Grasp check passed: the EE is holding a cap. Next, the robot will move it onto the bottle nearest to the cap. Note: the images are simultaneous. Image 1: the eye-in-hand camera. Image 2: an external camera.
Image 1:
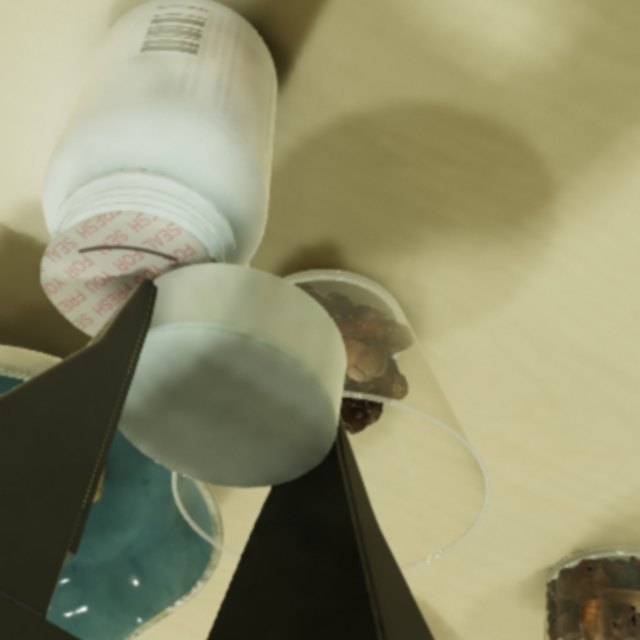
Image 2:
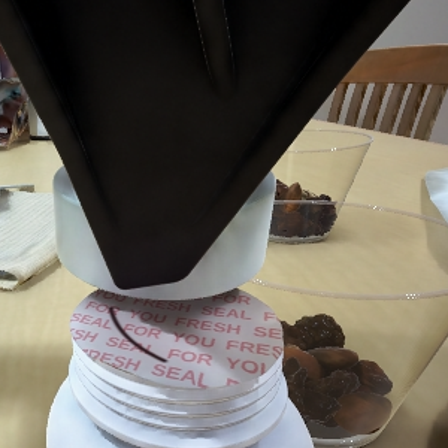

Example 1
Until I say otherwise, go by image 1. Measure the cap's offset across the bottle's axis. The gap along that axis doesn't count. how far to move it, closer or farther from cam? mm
closer, 6.5 mm
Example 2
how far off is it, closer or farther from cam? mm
farther, 6.5 mm
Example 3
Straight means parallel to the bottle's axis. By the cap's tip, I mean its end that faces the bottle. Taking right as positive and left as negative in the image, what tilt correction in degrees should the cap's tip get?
-7°
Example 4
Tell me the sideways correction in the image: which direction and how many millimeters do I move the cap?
Left, 21.7 mm
